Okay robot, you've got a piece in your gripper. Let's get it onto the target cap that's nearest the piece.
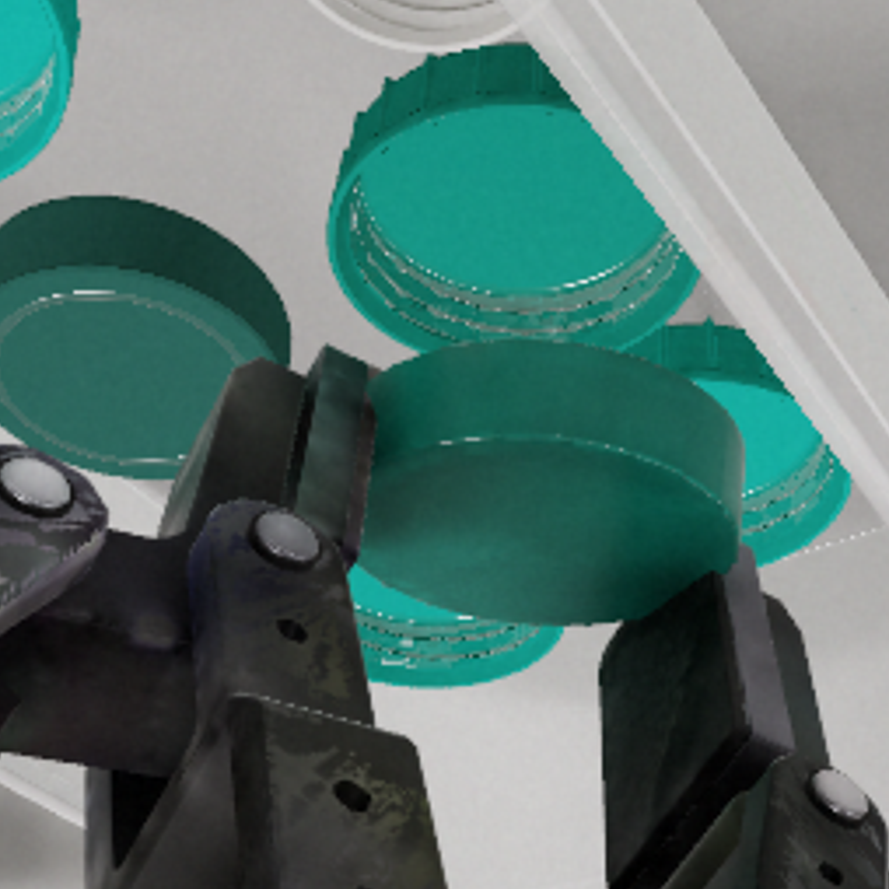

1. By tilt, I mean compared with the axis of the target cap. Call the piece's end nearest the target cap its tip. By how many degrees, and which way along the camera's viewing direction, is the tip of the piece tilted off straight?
8.0° toward the camera
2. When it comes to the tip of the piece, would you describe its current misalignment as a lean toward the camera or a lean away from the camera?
Toward
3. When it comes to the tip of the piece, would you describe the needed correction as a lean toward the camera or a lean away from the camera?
Away
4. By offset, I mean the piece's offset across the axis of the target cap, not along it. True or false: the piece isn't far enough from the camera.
False
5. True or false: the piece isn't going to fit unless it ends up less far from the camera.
True
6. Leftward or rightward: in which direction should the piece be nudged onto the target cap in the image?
Leftward
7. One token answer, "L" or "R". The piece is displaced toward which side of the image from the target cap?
R
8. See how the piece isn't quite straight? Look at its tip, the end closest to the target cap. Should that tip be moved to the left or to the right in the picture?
Left
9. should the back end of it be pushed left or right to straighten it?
right
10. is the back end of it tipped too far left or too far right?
left
